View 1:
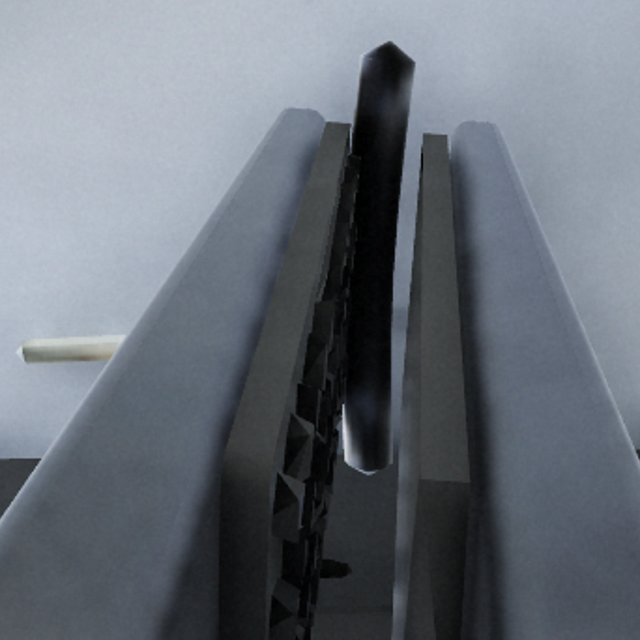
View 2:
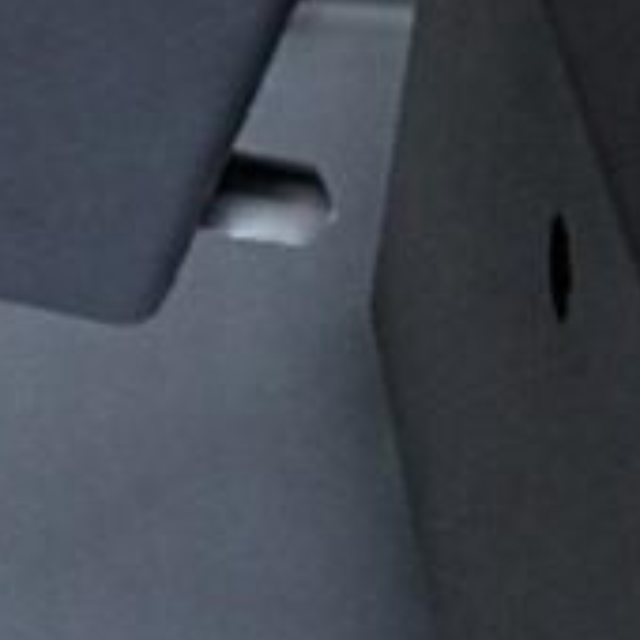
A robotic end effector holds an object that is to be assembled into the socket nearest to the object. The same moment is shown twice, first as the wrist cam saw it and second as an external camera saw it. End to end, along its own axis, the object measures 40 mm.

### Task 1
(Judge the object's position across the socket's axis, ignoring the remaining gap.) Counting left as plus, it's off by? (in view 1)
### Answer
-4.1 mm
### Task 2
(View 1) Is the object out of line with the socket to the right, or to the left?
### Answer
right
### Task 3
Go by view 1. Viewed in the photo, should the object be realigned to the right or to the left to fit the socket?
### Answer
Left
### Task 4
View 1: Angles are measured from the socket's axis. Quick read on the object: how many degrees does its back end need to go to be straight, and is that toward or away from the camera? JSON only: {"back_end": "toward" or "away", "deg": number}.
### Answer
{"back_end": "away", "deg": 10}
